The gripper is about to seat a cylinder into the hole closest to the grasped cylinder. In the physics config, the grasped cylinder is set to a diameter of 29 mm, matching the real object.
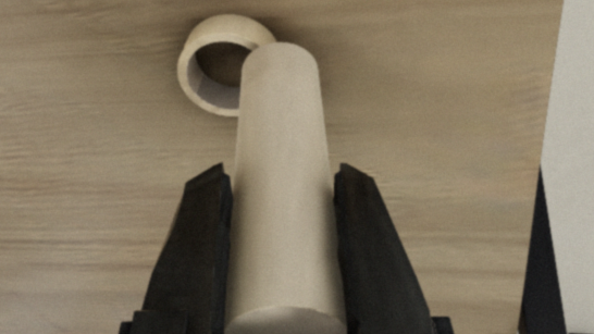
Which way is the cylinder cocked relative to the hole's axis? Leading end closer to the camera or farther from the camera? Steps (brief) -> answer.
Leading end at [279, 71]
50 mm back along its center line: [282, 185]
If it were straight, that would be at [265, 175]
The difference has a component of 7.5 px farther from the camera
At about 2.44 px/mm, that's 7.5 / 2.44 = 3.1 mm
Its tail end leans asin(3.1 / 50) = 4° that way, so its leading end points closer to the camera
Answer: closer

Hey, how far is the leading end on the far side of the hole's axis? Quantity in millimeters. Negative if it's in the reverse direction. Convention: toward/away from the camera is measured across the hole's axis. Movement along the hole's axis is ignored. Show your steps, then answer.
Leading end at [279, 71], hole at [227, 76]
Gap along the axis ≈ 2.5 mm
Pushed straight in, it lands at [280, 68]
Its miss has a component of 20.1 px closer to the camera
Scale that way ≈ 2.06 px/mm
Offset = 20.1 / 2.06 = 9.8 mm
Answer: -9.8

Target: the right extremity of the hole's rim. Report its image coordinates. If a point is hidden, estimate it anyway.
[267, 85]

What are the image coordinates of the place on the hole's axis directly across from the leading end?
[225, 80]

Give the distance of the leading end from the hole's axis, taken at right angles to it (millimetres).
22.0 mm
